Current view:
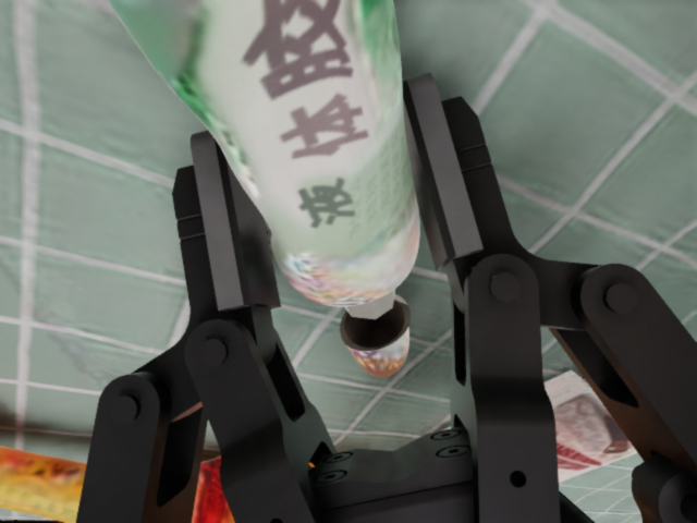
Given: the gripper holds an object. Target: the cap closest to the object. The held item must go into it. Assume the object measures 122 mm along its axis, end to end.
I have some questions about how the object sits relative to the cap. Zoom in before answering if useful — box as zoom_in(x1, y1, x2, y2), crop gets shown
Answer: zoom_in(160, 0, 540, 380)
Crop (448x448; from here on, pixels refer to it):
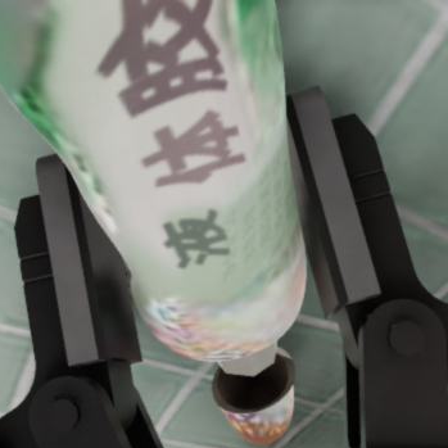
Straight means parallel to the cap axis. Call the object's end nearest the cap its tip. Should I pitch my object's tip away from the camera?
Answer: No.
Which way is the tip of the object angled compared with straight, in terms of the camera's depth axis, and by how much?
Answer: Away from the camera, 9.3°
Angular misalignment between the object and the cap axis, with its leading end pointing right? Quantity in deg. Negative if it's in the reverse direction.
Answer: -0.1
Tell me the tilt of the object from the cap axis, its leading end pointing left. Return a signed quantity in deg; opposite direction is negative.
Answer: +0.1
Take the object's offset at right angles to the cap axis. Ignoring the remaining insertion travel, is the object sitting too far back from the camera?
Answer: Yes.
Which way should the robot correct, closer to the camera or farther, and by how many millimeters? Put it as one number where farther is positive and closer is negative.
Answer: -2.4 mm
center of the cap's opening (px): [252, 378]
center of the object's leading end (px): [246, 344]
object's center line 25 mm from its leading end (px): [225, 286]
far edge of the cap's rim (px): [242, 351]
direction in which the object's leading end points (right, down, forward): [0.22, 0.55, 0.81]
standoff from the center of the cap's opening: 10.6 mm
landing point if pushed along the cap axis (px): [256, 368]
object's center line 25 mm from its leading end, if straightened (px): [220, 274]
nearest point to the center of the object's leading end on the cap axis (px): [242, 353]
